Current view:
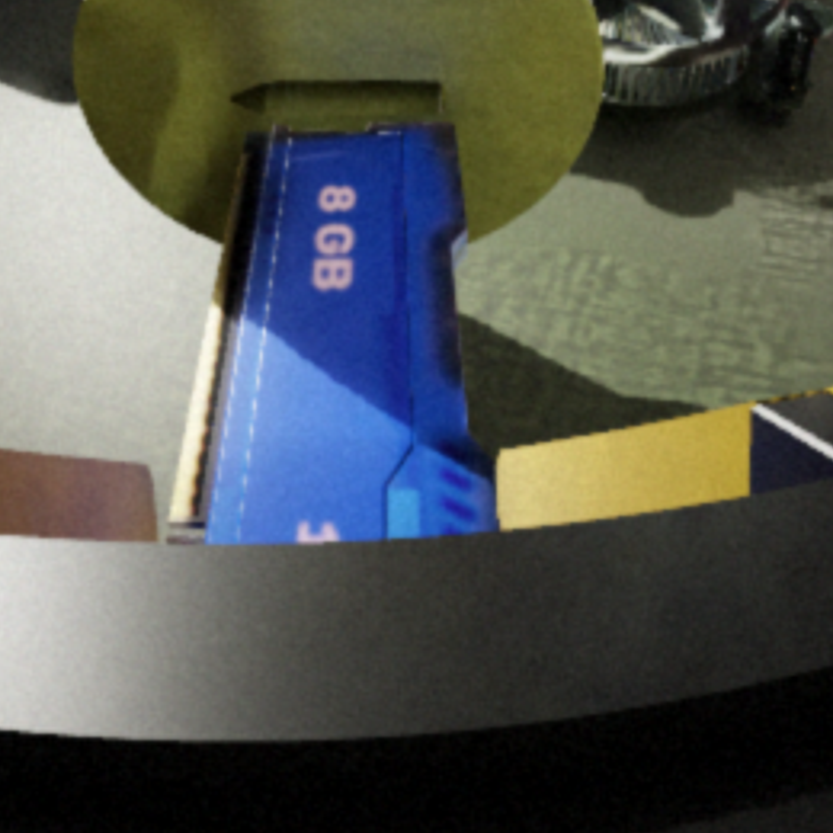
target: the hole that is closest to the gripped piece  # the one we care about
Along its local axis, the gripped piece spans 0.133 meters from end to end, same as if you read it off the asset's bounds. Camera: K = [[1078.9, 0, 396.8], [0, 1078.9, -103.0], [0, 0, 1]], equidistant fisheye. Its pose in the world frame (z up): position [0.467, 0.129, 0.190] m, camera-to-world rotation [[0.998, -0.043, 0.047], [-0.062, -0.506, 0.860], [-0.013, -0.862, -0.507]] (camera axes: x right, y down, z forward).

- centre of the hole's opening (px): [336, 98]
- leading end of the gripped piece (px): [349, 135]
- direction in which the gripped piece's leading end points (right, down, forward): [-0.01, -0.33, 0.95]
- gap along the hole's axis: 2.3 mm
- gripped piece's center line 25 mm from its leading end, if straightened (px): [346, 254]
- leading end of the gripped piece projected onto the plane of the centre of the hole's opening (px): [349, 125]

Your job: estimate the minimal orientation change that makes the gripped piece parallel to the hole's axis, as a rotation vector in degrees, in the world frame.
[11, -1, 0]

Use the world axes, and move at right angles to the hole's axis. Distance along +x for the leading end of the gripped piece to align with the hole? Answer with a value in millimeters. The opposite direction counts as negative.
-1.7

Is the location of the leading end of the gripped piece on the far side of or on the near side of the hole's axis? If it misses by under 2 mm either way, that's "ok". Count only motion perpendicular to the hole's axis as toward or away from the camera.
far side

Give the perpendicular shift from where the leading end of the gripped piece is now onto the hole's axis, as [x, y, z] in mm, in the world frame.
[-1.7, 0.1, 5.7]

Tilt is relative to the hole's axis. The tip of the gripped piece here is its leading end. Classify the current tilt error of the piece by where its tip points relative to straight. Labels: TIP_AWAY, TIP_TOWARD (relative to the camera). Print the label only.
TIP_AWAY

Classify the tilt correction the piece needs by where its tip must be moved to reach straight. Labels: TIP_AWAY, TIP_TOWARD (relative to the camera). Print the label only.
TIP_TOWARD

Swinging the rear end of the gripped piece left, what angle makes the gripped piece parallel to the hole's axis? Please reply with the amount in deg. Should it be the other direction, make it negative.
-1

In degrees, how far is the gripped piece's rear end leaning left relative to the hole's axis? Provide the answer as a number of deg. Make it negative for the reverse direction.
1
